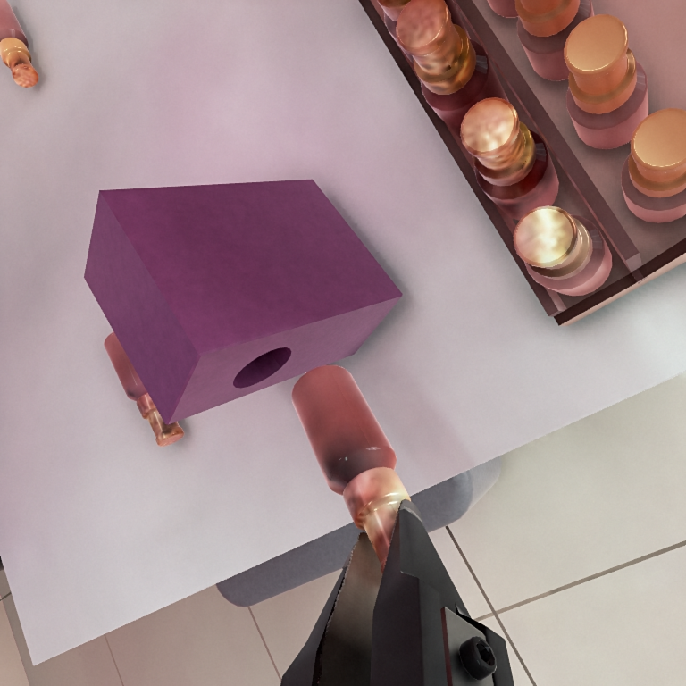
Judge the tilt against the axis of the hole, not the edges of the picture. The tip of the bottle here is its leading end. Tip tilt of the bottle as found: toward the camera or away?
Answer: As found, the tip is tilted 25° away from the camera.
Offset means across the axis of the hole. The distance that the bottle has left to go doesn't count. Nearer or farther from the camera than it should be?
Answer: nearer
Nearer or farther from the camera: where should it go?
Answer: farther
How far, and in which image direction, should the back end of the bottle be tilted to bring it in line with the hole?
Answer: 7° to the right
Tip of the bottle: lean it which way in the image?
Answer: Left
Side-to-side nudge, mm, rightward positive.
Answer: -11.3 mm
